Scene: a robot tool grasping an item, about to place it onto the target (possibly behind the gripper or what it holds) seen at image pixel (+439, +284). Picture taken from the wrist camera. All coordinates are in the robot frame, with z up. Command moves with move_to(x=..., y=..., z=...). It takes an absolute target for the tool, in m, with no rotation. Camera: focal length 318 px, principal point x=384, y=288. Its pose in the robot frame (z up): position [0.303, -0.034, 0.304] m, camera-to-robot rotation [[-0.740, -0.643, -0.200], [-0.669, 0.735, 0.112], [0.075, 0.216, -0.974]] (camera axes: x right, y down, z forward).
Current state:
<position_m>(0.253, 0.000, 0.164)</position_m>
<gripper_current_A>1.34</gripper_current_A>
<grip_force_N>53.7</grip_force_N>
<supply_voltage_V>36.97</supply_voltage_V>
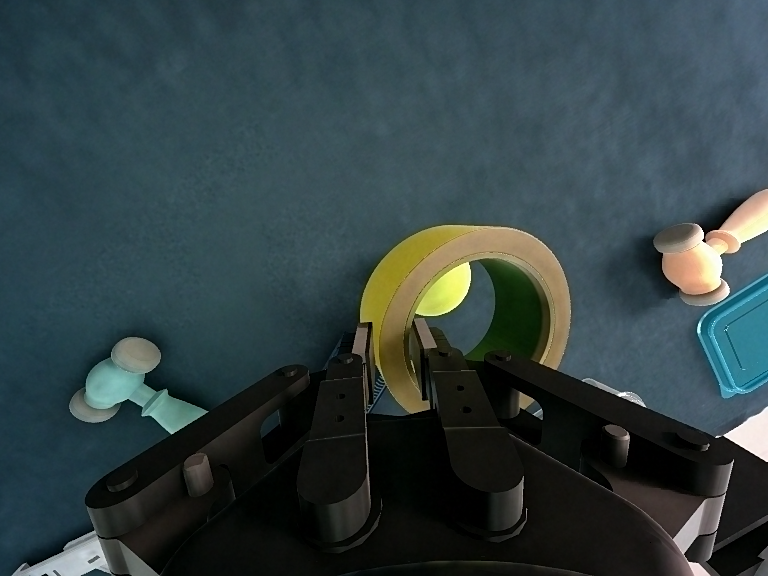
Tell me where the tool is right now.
(0.253, 0.000, 0.164)

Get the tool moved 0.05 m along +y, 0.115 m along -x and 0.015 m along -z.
move_to(x=0.138, y=0.050, z=0.149)

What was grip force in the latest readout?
53.7 N

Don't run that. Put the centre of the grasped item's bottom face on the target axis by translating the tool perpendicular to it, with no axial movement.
move_to(x=0.255, y=-0.010, z=0.164)
